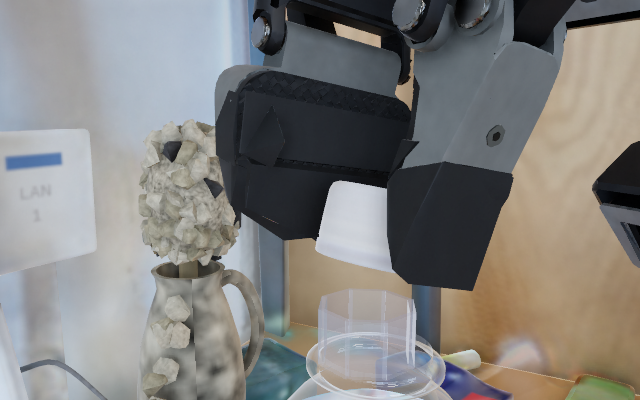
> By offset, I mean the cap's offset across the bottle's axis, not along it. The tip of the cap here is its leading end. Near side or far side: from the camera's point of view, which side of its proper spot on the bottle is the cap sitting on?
Far side

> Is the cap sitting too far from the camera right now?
Yes

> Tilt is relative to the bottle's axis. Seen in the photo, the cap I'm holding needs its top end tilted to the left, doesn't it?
Yes

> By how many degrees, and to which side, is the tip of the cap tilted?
11° to the left

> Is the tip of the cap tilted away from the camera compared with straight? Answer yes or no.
no

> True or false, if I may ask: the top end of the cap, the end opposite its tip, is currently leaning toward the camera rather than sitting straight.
False

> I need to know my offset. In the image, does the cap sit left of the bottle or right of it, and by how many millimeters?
Right of it, 1.8 mm

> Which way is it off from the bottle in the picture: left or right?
Right
